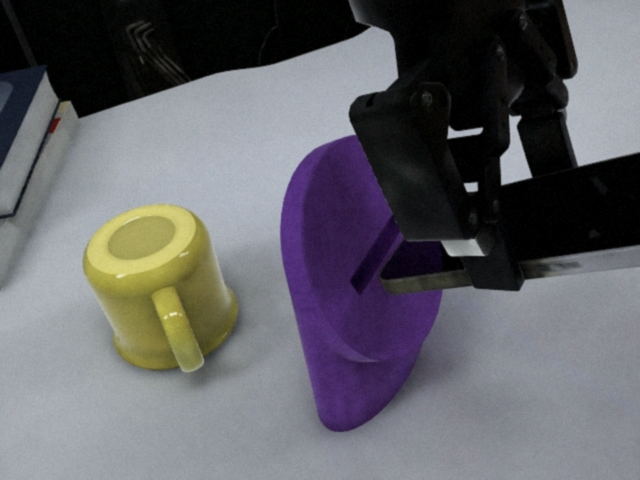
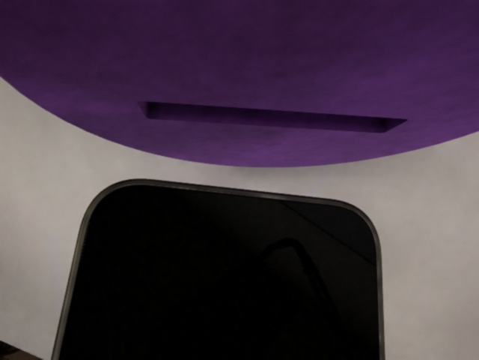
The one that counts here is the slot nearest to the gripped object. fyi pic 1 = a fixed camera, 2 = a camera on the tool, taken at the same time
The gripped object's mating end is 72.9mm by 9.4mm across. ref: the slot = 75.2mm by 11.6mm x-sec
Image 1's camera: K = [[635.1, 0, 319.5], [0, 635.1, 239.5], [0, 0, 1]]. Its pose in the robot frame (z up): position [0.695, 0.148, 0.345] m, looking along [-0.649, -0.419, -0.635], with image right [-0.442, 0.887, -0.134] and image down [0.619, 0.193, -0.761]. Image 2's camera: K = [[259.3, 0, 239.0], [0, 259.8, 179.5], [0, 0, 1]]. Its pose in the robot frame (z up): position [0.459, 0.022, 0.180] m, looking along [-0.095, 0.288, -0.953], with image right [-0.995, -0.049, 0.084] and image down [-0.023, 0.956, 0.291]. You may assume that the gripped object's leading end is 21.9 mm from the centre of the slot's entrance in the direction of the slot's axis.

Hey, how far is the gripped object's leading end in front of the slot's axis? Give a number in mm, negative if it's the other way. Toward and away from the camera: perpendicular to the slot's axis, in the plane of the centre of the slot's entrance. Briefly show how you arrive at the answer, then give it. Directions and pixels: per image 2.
Image 2: leading end at [242, 191], slot at [274, 119]
Image 1: leading end at [405, 247], slot at [382, 245]
Let g be the gap along the axis, d the offset away from image 2's camera, and s the offset to the right in image 2
s ≈ -8.8 mm
In image 2 it looks 18.5 mm out along the axis: 0.92 g + 0.39 d + 0.02 s = 18.5
In image 1 it looks 3.3 mm across the axis (down is positive): 0.74 d - 0.68 s = 3.3
Solving: g = 21.8 mm, d = -3.6 mm
Answer: 3.6
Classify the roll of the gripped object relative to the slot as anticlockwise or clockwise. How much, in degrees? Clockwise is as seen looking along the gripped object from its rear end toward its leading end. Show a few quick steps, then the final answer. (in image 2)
Across its leading end, its midline runs from [125, 178] to [348, 203]
Matched to the slot, that would run from [126, 179] to [350, 202]
So it's rolled about 2° clockwise
Answer: 2° clockwise
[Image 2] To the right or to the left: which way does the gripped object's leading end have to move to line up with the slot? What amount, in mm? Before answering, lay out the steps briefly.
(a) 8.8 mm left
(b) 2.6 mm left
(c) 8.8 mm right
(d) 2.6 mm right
Leading end at [242, 191], slot at [274, 119]
Gap along the axis ≈ 21.9 mm
Pushed straight in, it lands at [244, 114]
Its miss has a component of 30.9 px to the left
Scale that way ≈ 3.51 px/mm
Offset = 30.9 / 3.51 = 8.8 mm
Answer: c
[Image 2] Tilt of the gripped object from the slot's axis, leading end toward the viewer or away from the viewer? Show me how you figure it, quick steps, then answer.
If it were straight, the gripped object would be seen about 83° from end-on
It's seen about 80° from end-on
Its rear end leans 83 - 80 = 3° toward the viewer, so its leading end points away from the viewer
Answer: Away
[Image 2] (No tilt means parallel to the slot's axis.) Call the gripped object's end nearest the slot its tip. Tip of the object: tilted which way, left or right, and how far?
3° to the right
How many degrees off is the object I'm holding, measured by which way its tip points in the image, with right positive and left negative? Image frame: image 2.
3°
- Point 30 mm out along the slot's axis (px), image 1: [425, 237]
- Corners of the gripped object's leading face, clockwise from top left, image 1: [424, 208], [431, 221], [384, 289], [375, 276]
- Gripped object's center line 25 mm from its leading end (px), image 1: [442, 240]
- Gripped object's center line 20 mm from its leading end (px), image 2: [235, 270]
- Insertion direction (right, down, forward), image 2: [0.02, -0.99, 0.17]
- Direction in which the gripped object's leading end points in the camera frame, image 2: [0.09, -0.97, 0.22]
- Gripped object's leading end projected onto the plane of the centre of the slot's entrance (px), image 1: [373, 252]
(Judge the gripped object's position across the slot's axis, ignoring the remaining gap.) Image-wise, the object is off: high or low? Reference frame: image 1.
Low
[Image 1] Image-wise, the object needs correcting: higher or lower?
Higher
